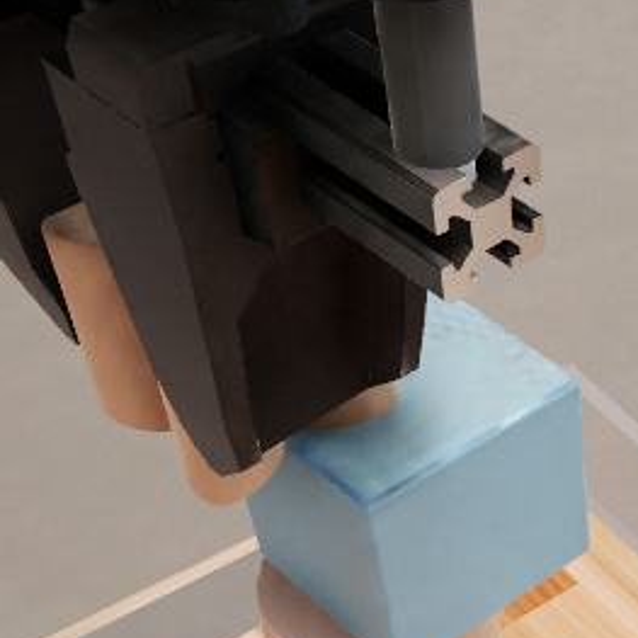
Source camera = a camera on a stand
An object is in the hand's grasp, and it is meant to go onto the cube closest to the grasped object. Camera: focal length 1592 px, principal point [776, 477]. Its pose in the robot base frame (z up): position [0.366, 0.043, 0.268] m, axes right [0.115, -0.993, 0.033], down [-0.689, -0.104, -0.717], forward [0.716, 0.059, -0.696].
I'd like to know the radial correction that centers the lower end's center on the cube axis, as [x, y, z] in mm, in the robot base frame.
[6.3, -14.9, 0.0]
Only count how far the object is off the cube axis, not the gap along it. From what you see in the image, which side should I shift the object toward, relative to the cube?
The right
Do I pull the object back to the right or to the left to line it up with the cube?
right
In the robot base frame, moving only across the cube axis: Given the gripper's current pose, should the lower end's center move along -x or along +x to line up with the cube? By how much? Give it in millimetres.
+x, 6 mm
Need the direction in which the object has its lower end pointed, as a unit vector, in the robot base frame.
[0.00, 0.01, -1.00]
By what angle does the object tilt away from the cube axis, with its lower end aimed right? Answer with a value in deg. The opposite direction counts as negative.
-1
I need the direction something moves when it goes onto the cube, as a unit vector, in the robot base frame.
[0.00, 0.00, -1.00]
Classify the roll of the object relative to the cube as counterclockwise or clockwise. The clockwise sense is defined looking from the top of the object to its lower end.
Counterclockwise
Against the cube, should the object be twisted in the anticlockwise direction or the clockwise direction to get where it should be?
clockwise
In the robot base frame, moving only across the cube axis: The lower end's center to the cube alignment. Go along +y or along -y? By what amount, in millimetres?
-y, 15 mm
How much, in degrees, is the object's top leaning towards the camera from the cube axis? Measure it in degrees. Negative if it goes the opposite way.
1
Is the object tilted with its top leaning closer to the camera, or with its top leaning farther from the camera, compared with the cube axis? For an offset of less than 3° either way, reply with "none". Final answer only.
none
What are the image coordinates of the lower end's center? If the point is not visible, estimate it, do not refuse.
[250, 398]
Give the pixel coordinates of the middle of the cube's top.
[397, 380]
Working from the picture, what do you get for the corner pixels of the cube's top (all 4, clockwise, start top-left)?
[208, 381], [425, 268], [583, 378], [364, 511]
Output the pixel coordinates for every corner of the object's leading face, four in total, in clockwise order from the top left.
[83, 401], [277, 298], [414, 396], [219, 514]
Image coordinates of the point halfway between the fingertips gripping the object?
[214, 346]
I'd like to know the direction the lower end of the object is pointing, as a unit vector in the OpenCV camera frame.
[-0.05, 0.71, 0.70]
